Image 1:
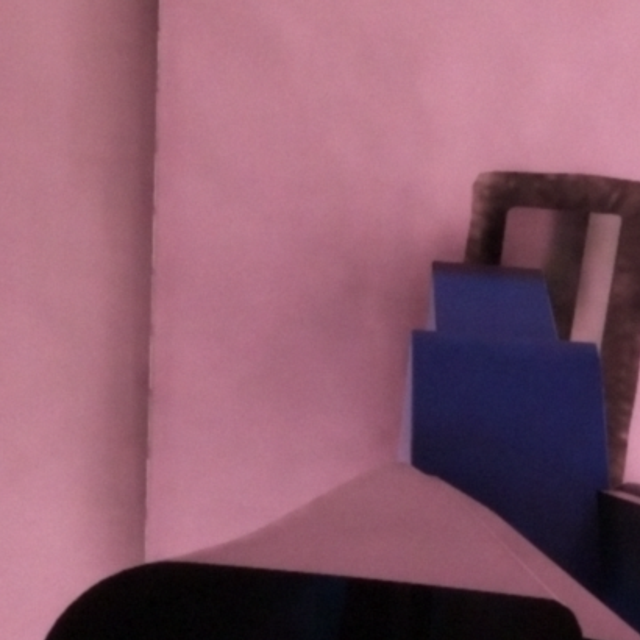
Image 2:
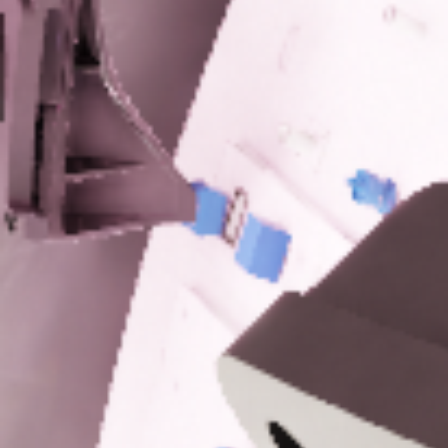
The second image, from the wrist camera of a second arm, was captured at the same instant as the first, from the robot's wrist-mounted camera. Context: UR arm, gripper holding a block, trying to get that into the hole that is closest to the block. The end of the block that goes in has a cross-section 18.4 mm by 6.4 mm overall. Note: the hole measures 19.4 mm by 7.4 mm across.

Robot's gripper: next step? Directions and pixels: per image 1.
Tilt the block's rear end 4° to the right and 7° toward the viewer, pivoting on its leading end. Move the block 5 mm to the right. Then push it straight in.
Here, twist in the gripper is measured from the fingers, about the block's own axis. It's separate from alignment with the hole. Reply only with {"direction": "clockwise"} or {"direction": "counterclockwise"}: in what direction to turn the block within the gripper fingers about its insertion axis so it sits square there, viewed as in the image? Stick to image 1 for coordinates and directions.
{"direction": "clockwise"}
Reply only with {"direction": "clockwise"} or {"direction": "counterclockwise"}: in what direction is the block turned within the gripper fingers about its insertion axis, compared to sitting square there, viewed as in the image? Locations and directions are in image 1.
{"direction": "counterclockwise"}
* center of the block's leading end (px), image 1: [469, 398]
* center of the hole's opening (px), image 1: [545, 355]
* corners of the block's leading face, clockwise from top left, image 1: [432, 260], [543, 269], [502, 520], [403, 513]
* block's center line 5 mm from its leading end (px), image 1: [473, 446]
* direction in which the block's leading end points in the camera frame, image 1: [-0.01, -0.49, 0.87]
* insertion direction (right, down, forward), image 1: [-0.04, -0.36, 0.93]
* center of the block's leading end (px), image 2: [222, 213]
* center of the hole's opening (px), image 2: [235, 216]
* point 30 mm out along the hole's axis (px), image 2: [180, 194]
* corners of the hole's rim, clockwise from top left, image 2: [238, 191], [246, 198], [232, 242], [224, 235]
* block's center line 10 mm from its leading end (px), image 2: [203, 209]
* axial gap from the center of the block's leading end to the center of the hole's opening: 3 mm
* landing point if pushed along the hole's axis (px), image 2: [228, 216]
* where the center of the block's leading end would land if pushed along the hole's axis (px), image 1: [465, 376]
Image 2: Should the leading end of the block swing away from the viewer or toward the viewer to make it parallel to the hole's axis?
away
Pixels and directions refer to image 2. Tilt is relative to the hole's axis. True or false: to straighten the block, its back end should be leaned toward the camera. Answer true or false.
true
